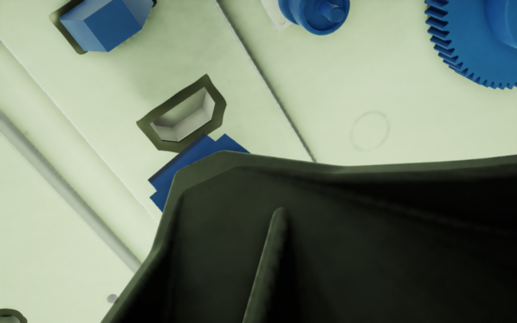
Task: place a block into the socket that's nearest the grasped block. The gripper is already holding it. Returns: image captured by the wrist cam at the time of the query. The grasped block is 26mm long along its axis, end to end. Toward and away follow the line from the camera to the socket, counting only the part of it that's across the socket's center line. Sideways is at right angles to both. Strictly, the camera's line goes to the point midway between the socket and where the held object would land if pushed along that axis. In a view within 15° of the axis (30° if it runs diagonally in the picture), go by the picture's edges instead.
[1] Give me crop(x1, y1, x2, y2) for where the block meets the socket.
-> crop(60, 70, 230, 240)
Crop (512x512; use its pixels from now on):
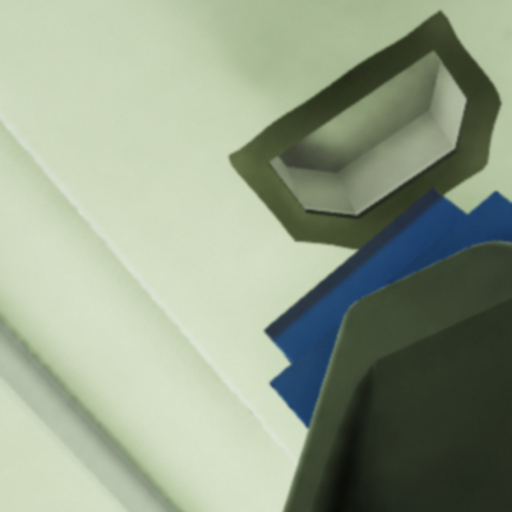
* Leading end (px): [377, 293]
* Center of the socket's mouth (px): [379, 146]
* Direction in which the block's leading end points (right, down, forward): [-0.46, -0.34, 0.82]
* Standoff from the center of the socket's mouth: 31.8 mm
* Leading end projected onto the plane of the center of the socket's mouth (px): [308, 144]
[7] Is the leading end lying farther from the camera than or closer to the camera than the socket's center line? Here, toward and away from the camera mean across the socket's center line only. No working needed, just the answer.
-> Closer
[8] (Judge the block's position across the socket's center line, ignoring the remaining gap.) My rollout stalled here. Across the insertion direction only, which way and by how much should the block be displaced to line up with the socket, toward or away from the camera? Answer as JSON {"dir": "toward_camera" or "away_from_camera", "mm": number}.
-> {"dir": "away_from_camera", "mm": 3.4}
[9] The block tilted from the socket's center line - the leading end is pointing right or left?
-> Left
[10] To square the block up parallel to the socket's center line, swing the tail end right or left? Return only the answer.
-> Left
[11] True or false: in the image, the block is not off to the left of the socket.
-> False
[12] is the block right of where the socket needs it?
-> no
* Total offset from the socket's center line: 6.7 mm
